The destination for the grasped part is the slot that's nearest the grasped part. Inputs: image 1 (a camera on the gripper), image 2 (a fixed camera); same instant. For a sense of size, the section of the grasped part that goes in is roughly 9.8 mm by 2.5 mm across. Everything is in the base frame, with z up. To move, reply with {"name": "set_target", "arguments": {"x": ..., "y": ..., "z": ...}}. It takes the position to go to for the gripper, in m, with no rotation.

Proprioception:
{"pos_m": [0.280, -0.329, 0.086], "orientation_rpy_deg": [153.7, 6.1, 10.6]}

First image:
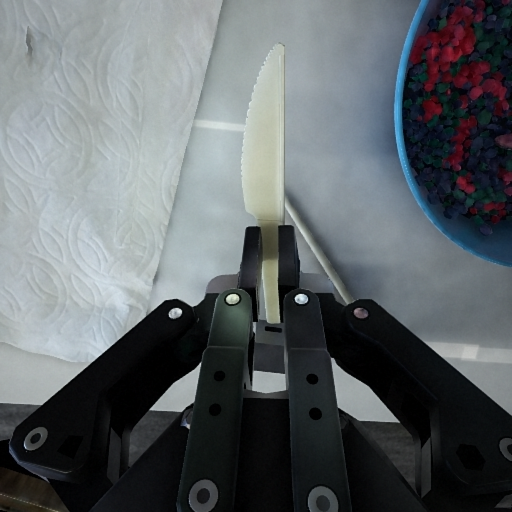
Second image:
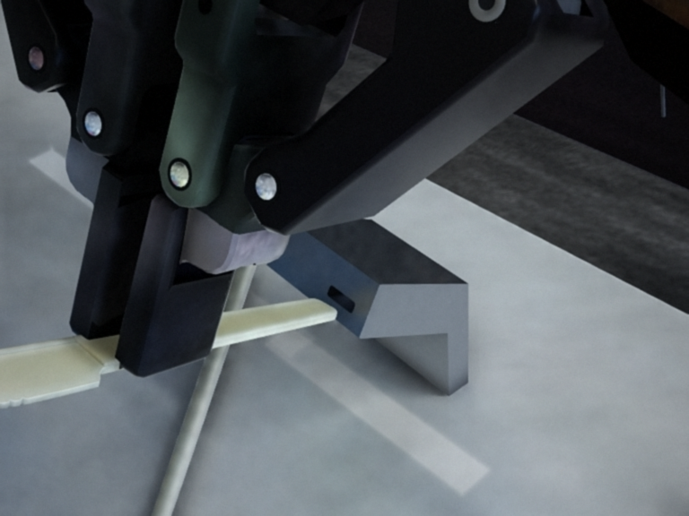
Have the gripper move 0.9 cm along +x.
{"name": "set_target", "arguments": {"x": 0.289, "y": -0.329, "z": 0.086}}
